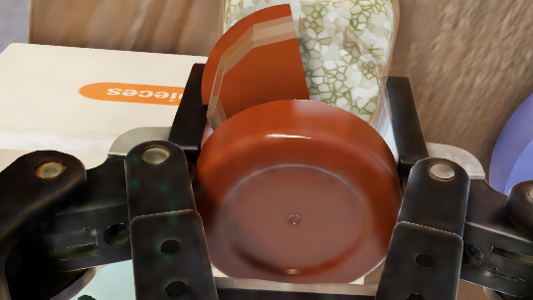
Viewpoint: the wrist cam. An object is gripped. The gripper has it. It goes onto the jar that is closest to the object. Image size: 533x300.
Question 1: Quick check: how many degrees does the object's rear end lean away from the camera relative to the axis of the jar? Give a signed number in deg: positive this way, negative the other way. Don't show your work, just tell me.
4

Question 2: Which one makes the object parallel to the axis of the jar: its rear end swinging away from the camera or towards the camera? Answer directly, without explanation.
towards

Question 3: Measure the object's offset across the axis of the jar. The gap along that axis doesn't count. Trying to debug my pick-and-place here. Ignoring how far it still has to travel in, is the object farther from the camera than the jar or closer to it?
Farther

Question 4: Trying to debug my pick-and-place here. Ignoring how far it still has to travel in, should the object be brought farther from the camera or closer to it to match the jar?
Closer
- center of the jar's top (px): (298, 117)
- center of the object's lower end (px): (295, 185)
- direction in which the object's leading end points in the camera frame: [0.00, -0.56, 0.83]
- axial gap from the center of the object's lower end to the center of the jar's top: 2.5 mm
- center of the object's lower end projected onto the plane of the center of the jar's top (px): (296, 178)
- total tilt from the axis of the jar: 4 degrees
